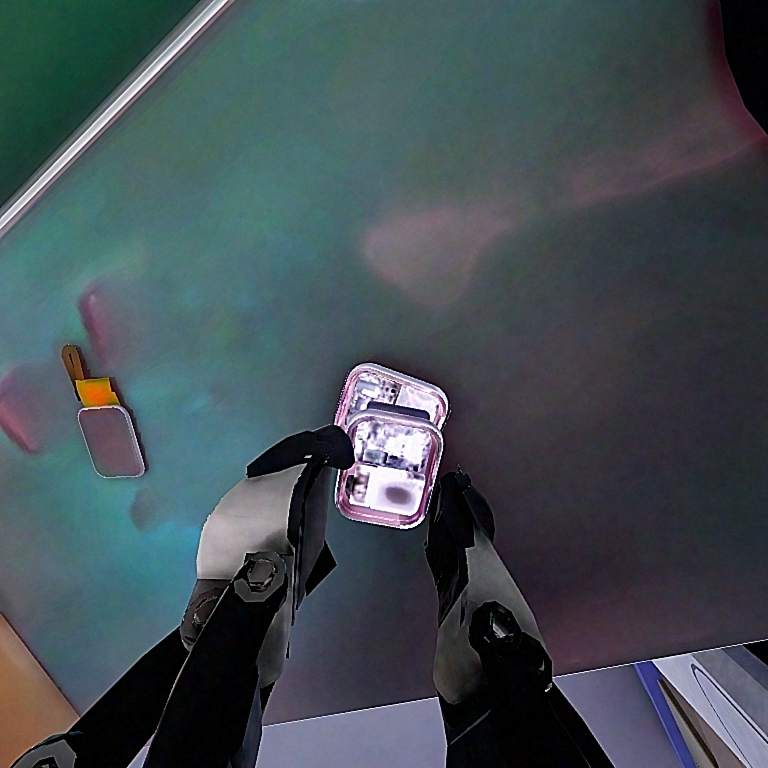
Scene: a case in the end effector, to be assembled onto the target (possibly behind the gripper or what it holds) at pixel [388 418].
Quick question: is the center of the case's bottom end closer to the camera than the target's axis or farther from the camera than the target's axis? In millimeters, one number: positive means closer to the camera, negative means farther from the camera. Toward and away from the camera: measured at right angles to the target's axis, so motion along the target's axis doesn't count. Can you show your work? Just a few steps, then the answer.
Leading end at [387, 459], target at [388, 418]
Gap along the axis ≈ 4.0 mm
Pushed straight on, it lands at [388, 455]
Its miss has a component of 33.7 px farther from the camera
Scale that way ≈ 2.13 px/mm
Offset = 33.7 / 2.13 = 15.8 mm
Final answer: -15.8
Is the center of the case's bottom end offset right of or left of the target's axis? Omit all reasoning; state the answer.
Right
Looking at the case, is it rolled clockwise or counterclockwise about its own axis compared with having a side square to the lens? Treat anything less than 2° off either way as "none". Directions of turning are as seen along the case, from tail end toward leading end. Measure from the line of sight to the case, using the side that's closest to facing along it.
Clockwise
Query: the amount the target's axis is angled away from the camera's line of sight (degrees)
20
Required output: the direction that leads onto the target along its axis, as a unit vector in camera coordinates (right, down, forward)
[0.16, -0.20, 0.97]
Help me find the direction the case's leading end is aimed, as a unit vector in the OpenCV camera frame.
[0.02, -0.21, 0.98]
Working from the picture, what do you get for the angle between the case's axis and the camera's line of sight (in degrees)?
27
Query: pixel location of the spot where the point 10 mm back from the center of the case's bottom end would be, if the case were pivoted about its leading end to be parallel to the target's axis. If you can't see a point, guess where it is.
[383, 471]
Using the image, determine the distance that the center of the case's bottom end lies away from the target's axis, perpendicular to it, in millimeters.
16.9
